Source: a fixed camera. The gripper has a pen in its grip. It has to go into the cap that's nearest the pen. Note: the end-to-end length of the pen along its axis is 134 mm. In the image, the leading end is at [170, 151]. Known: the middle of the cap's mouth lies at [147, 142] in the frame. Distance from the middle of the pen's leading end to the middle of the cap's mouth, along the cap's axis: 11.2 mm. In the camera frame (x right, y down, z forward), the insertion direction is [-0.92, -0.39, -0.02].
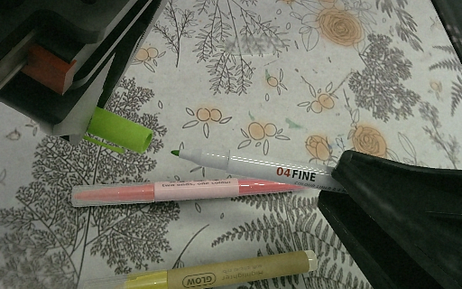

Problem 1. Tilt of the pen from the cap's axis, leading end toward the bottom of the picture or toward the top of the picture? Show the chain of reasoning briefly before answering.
Leading end at [170, 151]
50 mm back along its center line: [289, 172]
If it were straight, that would be at [282, 199]
The difference has a component of 28.1 px toward the top of the picture
At about 2.41 px/mm, that's 28.1 / 2.41 = 11.7 mm
Its rear end leans asin(11.7 / 50) = 14° that way, so its leading end points toward the bottom of the picture
=> down

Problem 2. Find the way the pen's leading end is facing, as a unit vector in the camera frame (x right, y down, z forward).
[-0.98, -0.17, -0.06]

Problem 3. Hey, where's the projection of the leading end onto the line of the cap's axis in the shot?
[171, 152]

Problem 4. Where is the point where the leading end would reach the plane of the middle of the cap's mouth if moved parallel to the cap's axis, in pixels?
[145, 141]
